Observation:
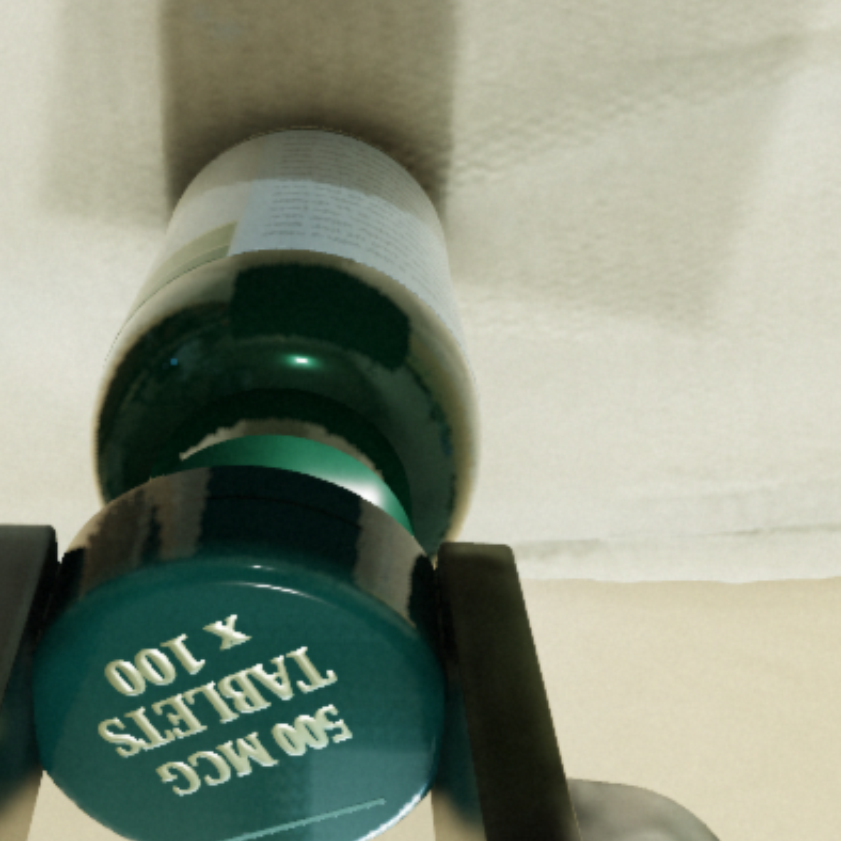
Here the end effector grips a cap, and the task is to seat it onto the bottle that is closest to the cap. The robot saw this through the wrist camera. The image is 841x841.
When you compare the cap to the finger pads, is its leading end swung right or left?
Right
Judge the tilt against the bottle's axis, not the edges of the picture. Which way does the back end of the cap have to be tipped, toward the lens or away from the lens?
Toward the lens
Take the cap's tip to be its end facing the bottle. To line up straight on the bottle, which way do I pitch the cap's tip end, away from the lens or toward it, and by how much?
Away from the lens, 7°
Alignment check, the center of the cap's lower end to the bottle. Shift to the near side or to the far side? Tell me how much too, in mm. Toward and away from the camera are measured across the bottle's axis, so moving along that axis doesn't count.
2.5 mm to the near side
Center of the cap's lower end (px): [249, 621]
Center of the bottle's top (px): [273, 562]
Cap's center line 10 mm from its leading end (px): [240, 698]
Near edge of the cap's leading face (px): [268, 462]
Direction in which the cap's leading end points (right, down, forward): [0.03, -0.48, 0.88]
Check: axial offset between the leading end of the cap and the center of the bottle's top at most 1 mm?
No
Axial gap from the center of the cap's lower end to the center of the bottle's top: 7.3 mm
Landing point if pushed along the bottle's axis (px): [254, 580]
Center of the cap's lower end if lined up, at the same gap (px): [268, 603]
